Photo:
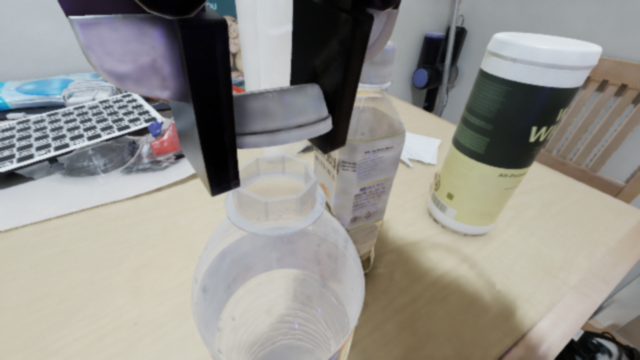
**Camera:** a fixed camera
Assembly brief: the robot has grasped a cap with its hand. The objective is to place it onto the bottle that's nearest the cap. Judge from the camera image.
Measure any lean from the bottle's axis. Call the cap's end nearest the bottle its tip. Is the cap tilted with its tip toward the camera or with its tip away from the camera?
It's tilted 15° with its tip toward the camera.

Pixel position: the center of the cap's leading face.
(278, 136)

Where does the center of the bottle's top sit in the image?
(275, 174)

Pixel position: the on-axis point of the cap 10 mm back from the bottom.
(270, 97)

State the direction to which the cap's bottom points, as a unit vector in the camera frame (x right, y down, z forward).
[0.14, 0.91, 0.39]

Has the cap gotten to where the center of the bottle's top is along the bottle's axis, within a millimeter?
No

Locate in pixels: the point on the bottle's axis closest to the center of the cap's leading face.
(273, 137)

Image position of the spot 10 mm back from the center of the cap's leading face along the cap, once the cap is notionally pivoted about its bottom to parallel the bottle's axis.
(277, 99)

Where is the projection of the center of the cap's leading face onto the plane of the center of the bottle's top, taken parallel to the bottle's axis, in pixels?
(280, 172)

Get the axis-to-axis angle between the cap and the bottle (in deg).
17
